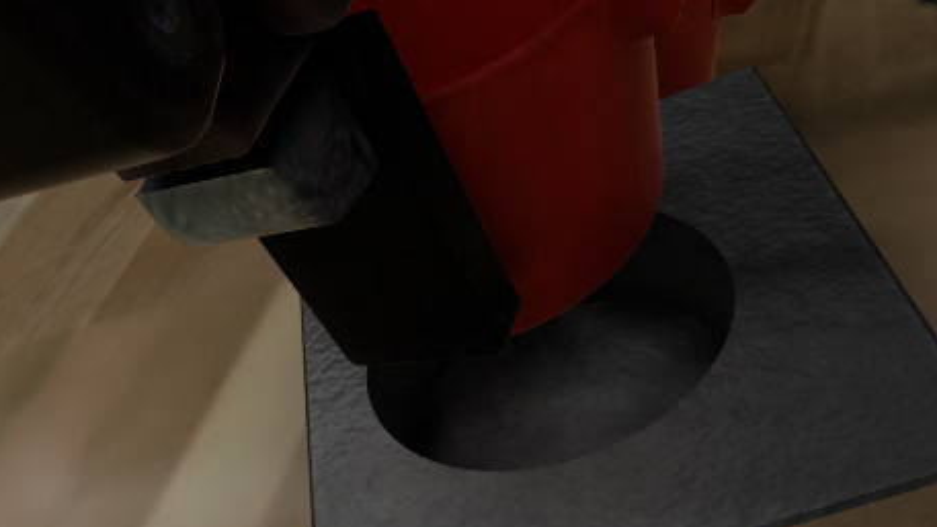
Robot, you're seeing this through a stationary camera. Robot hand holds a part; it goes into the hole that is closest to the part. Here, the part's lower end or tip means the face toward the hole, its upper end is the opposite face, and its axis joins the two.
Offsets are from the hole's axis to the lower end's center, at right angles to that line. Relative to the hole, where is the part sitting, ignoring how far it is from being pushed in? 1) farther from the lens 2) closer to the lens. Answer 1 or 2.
1
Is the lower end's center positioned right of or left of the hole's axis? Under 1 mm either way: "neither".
left
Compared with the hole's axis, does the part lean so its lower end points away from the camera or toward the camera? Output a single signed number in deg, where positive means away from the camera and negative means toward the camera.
5
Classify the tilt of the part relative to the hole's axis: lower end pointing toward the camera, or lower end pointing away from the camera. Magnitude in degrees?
away, 5°
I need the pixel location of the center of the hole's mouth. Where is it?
(541,326)
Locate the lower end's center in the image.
(480,221)
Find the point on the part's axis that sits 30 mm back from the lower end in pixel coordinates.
(412,11)
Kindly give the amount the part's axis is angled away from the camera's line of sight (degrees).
53°
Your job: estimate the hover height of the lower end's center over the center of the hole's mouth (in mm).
12 mm
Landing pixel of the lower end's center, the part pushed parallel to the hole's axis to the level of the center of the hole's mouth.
(504,291)
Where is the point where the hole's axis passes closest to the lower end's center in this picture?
(518,255)
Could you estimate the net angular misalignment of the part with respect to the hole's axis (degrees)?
5°
